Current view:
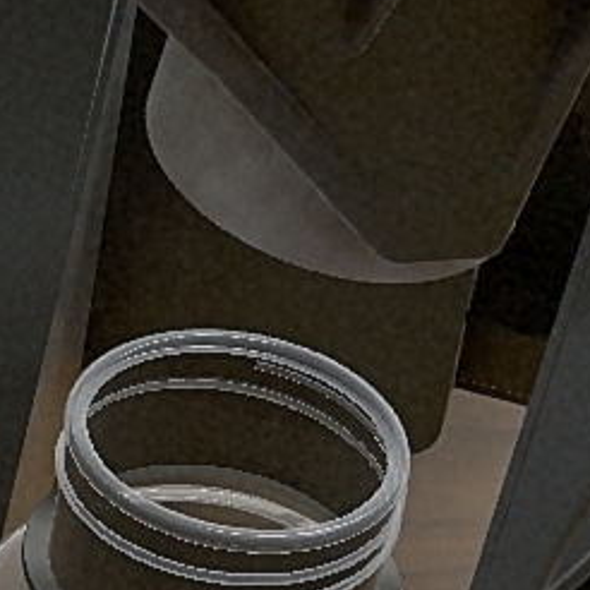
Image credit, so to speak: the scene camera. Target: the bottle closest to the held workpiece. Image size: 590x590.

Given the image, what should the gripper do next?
Tilt the held workpiece's top 6.5° left and 2.3° farther from the camera, pivoting on its lower end. Shift the held workpiece 3.6 mm left and 24.7 mm closer to the camera. Then push it straight on.
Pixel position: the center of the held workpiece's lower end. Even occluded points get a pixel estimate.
(333, 156)
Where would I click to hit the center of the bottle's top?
(239, 429)
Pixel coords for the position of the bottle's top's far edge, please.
(260, 329)
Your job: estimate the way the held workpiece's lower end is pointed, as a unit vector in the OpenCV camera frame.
[-0.28, 0.73, 0.63]
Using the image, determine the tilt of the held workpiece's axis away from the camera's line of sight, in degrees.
54.7°
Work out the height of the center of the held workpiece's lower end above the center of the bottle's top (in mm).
15.8 mm
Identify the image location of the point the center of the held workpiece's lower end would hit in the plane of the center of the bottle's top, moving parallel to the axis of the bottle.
(306, 290)
